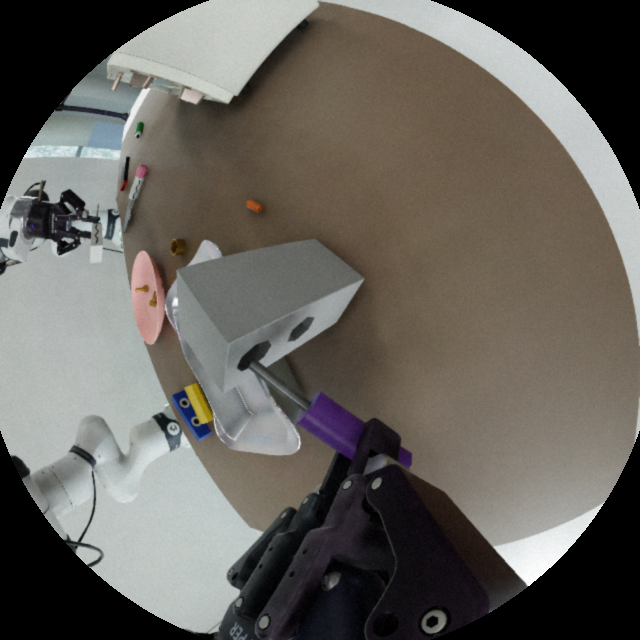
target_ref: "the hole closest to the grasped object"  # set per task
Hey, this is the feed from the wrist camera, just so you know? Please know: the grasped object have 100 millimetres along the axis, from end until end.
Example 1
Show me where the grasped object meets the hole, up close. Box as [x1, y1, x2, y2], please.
[140, 280, 380, 520]
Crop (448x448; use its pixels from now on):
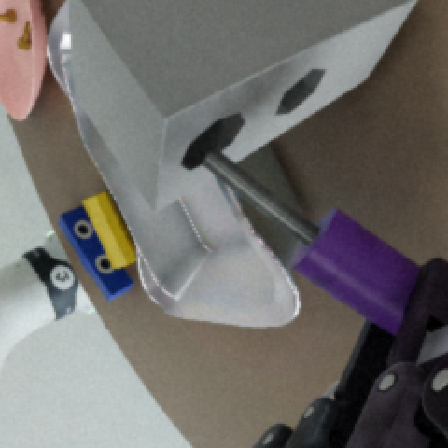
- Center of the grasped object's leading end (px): [207, 154]
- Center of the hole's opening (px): [213, 142]
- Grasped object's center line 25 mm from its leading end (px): [280, 212]
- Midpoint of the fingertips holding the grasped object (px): [428, 297]
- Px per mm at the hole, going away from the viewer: 1.2
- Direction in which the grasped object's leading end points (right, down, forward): [-0.79, -0.61, 0.04]
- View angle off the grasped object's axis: 81°
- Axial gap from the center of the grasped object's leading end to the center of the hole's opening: 0.004 m
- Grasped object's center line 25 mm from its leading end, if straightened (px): [268, 224]
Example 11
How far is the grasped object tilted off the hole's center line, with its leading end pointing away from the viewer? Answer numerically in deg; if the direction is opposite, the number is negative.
-11
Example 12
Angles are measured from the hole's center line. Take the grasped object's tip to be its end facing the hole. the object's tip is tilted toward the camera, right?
yes
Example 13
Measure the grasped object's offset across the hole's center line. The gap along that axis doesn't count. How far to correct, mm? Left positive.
-4 mm
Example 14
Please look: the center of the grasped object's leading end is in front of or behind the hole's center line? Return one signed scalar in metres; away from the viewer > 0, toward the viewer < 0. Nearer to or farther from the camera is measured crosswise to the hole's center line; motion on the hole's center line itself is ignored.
-0.007
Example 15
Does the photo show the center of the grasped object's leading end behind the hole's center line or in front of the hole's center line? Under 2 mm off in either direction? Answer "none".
In front
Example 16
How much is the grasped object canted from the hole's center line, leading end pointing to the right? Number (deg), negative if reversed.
-10
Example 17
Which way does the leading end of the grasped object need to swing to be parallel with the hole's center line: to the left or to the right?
Right
